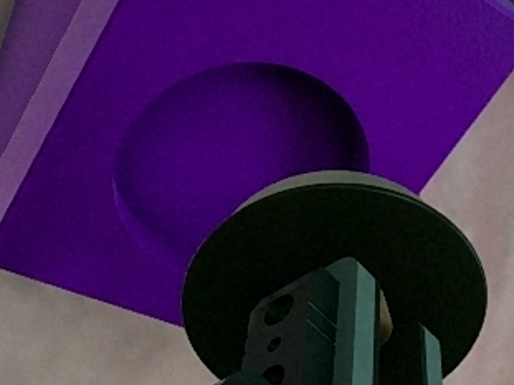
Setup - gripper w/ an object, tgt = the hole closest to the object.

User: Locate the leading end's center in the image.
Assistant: [333, 270]
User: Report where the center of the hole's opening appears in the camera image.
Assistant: [246, 182]
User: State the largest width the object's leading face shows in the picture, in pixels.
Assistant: 241 px
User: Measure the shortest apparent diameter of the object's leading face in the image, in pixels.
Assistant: 187 px
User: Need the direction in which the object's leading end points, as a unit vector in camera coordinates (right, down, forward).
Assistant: [-0.07, -0.64, 0.77]
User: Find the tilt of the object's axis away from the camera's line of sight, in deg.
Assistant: 39 deg
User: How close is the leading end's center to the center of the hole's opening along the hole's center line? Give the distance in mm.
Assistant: 38.6 mm
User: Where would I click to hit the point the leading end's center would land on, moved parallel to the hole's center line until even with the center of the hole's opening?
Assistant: [295, 174]
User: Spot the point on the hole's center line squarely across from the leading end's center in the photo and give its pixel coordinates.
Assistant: [277, 280]
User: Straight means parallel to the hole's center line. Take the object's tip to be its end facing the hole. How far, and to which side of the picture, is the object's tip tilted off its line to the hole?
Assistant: 12° to the right
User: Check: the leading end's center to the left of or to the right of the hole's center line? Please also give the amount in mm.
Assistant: Right, 11.6 mm
